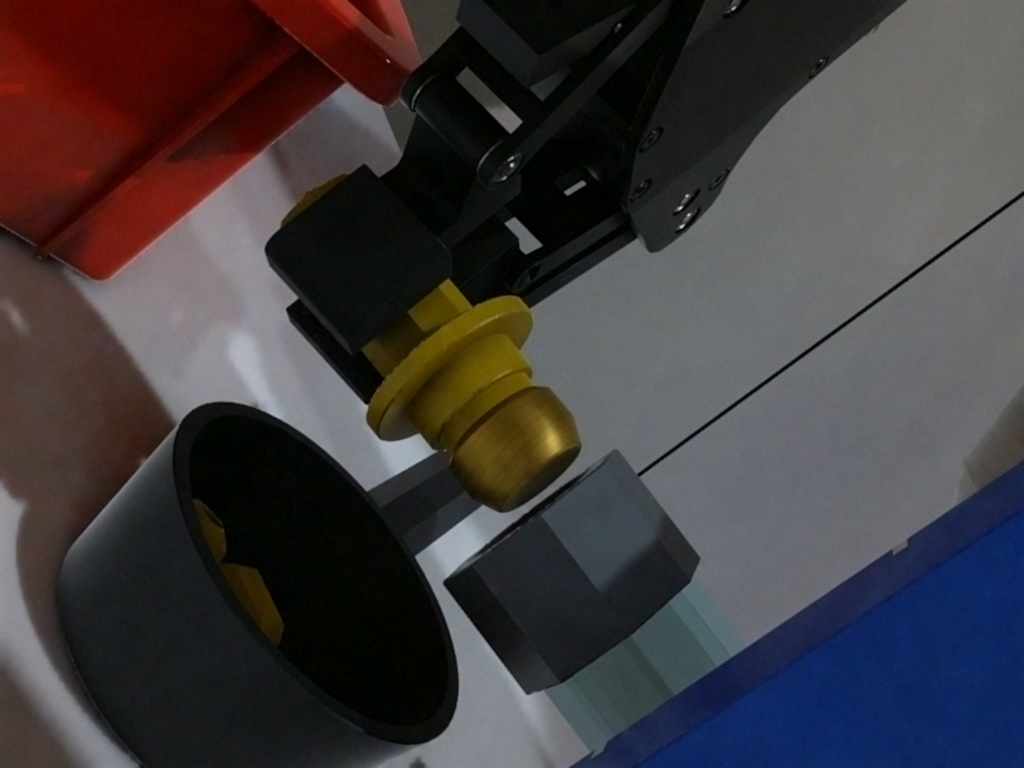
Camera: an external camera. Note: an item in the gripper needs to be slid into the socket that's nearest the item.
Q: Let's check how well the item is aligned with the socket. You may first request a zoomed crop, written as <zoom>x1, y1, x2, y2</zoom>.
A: <zoom>290, 260, 680, 650</zoom>
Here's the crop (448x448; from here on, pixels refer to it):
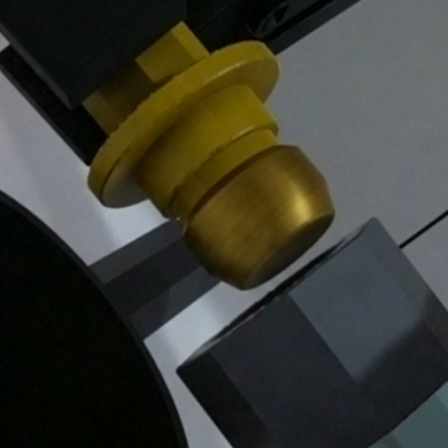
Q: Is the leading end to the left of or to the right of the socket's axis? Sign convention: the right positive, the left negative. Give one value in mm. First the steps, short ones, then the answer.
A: Leading end at (288, 252), socket at (275, 292)
Gap along the axis ≈ 3.1 mm
Pushed straight in, it lands at (304, 273)
Its miss has a component of 35.0 px to the right
Scale that way ≈ 8.22 px/mm
Offset = 35.0 / 8.22 = 4.3 mm
Answer: +4.3
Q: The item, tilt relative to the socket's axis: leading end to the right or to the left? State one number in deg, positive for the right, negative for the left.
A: +2
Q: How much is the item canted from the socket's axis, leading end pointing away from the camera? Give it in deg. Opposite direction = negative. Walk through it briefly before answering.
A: If it were straight, the item would be seen about 88° from end-on
It's seen about 101° from end-on
Its tail end leans 101 - 88 = 13° further from the camera, so its leading end points nearer to the camera
Answer: -13
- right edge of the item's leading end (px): (340, 210)
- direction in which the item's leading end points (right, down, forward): [0.62, 0.74, -0.26]
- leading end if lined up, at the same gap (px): (260, 272)
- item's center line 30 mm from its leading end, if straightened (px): (138, 54)
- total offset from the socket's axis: 7.3 mm
